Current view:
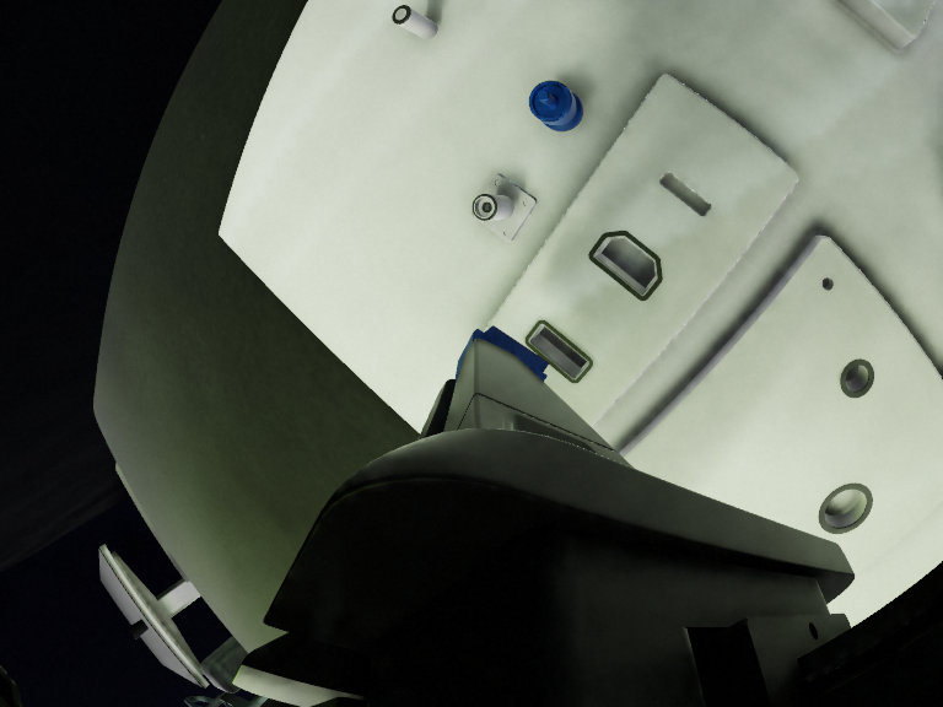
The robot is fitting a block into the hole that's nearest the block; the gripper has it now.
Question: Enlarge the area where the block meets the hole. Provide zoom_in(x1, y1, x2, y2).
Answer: zoom_in(470, 240, 640, 410)
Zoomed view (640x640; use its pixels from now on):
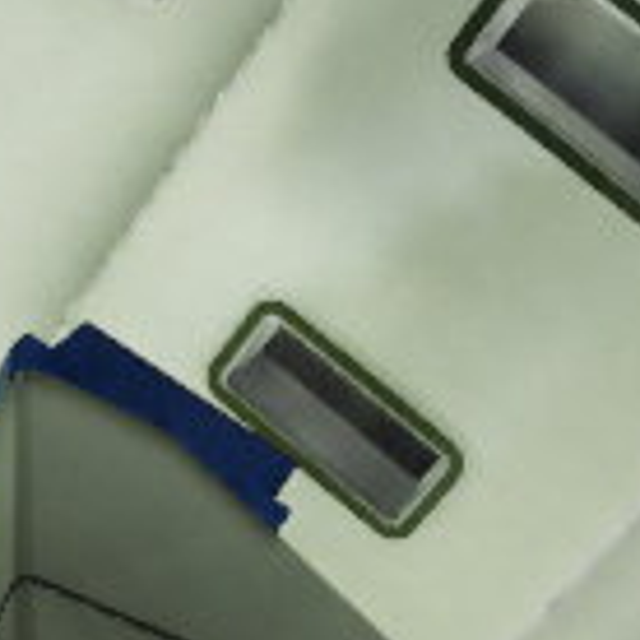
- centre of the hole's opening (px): [333, 421]
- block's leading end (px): [170, 426]
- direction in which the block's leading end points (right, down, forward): [0.40, -0.34, 0.85]
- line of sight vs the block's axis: 27°
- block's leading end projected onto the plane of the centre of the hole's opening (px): [286, 328]
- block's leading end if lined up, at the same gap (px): [227, 538]
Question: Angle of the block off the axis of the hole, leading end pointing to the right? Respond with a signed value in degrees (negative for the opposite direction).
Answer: -2
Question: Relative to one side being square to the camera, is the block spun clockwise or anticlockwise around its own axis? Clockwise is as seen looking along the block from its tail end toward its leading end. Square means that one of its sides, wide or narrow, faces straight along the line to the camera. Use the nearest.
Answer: anticlockwise
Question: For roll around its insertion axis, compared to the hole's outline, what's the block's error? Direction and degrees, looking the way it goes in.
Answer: Counterclockwise 5°
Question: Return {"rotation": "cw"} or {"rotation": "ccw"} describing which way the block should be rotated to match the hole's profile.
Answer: {"rotation": "cw"}
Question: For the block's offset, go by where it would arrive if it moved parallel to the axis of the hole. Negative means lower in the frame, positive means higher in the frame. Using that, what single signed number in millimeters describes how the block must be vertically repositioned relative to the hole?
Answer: -8 mm
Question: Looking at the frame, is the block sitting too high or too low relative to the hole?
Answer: Too high
